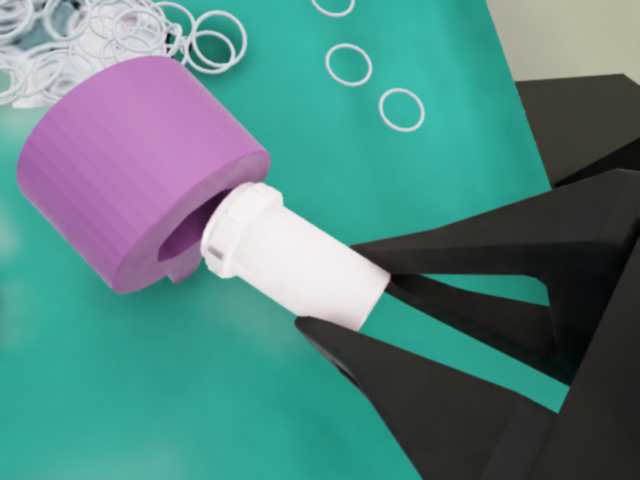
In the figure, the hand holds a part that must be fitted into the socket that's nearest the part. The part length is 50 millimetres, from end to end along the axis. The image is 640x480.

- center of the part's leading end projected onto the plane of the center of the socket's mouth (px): [218, 209]
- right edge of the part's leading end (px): [253, 184]
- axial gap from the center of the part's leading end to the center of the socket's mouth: 4.1 mm
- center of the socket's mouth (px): [199, 224]
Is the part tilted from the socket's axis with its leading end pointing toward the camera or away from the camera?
away
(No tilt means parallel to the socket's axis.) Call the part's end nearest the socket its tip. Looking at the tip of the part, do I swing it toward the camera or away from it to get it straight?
Toward
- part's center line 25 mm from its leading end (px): [295, 263]
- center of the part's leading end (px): [227, 219]
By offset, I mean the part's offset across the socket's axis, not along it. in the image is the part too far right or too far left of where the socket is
too far right
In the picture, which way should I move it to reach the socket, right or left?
left
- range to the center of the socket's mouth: 14.1 cm
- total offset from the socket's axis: 7.4 mm
